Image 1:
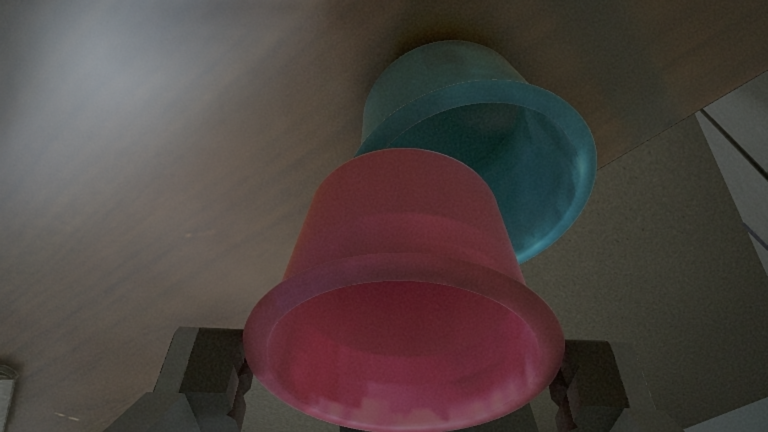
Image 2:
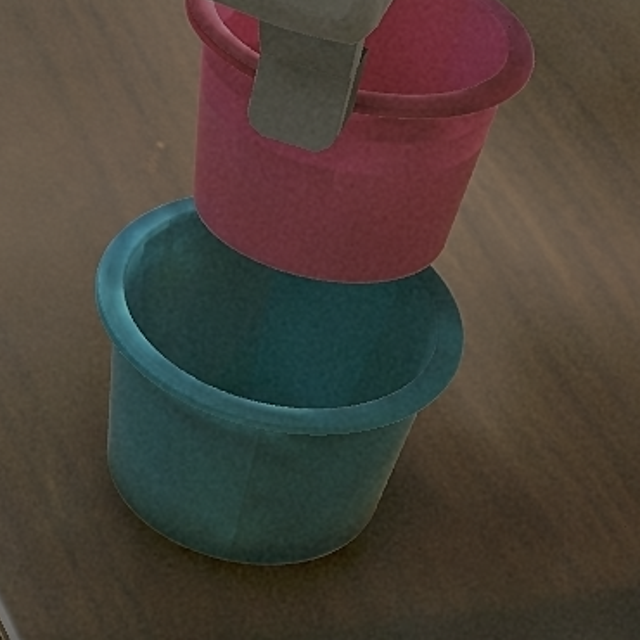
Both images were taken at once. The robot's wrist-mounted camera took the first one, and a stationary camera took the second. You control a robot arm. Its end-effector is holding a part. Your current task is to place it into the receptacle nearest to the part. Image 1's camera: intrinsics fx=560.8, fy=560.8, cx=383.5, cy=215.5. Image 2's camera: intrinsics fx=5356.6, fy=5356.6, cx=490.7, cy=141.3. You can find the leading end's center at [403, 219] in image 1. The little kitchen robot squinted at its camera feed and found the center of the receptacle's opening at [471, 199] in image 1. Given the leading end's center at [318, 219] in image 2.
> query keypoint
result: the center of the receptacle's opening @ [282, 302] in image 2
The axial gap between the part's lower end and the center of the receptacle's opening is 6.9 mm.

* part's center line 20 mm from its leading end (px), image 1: [402, 275]
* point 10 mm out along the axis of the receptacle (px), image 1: [479, 222]
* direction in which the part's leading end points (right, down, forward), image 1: [0.03, -0.70, 0.71]
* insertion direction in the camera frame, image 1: [-0.11, -0.67, 0.73]
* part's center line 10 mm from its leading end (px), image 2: [327, 176]
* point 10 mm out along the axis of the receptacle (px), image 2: [291, 264]
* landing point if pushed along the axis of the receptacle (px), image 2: [312, 245]
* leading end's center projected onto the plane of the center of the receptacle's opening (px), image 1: [400, 203]
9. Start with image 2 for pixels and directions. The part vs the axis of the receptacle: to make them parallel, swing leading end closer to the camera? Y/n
no
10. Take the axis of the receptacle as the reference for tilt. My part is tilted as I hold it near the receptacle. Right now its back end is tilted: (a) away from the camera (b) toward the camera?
a
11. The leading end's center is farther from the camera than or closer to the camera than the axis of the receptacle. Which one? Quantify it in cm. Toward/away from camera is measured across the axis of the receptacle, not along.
2.08 cm farther
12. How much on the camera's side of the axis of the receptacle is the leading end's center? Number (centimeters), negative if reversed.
-2.08
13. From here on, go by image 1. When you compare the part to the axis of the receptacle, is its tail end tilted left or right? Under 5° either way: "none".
left
